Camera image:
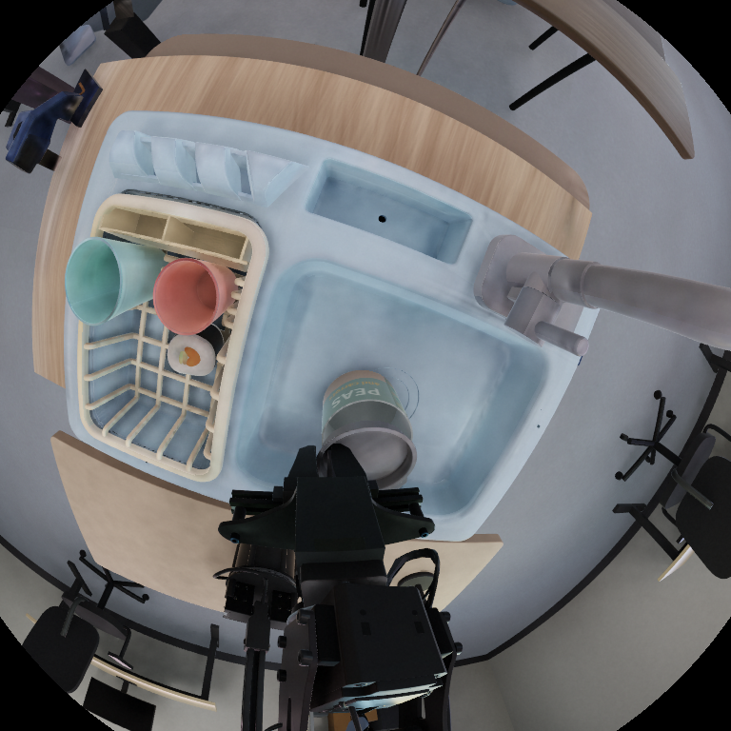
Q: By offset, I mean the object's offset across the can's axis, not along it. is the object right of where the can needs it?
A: no
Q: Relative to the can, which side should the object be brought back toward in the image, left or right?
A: Right
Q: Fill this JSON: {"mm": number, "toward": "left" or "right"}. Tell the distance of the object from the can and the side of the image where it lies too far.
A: {"mm": 3.4, "toward": "left"}
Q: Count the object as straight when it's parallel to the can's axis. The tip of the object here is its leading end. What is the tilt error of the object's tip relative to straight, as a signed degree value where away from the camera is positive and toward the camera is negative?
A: -11°
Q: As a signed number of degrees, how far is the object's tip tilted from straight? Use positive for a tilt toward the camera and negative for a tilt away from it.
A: +11°
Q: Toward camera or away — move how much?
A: 5.3 mm toward the camera.
